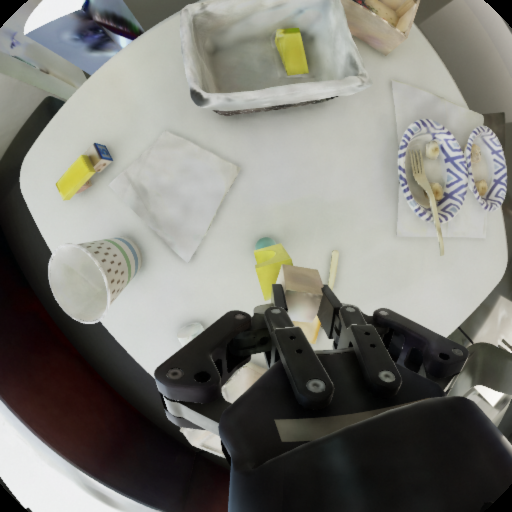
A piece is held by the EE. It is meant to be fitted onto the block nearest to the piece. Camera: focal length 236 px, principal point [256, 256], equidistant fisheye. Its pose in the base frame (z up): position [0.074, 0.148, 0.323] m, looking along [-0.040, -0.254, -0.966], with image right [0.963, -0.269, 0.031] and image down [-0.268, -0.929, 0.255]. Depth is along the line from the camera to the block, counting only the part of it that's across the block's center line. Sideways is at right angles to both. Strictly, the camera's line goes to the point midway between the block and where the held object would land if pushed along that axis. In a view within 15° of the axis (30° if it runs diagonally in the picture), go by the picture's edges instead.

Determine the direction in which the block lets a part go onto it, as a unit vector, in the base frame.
[0.00, 0.00, -1.00]
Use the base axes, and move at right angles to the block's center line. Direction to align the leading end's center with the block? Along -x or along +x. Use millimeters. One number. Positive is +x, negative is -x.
-12.2
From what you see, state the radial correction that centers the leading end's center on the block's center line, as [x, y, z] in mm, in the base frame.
[-12.2, 1.1, 0.0]
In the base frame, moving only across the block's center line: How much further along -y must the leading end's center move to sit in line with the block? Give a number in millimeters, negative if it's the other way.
-1.1
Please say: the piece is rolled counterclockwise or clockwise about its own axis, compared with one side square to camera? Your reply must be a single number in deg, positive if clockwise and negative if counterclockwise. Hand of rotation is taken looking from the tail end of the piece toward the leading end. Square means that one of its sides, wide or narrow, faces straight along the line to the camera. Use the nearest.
26
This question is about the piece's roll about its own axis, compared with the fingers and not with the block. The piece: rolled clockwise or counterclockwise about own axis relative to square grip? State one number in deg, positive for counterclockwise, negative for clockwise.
-10
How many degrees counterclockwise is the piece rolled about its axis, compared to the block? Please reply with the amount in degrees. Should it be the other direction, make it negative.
-27
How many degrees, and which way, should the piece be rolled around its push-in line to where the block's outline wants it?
27° counterclockwise.
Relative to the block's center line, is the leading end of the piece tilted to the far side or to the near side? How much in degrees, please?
17 degrees to the near side
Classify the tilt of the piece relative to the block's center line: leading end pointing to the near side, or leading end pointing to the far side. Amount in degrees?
17 degrees to the near side
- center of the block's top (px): [277, 280]
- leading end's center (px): [294, 281]
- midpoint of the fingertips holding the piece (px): [298, 298]
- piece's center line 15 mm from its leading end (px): [297, 294]
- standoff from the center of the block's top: 8.1 mm
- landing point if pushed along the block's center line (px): [293, 277]
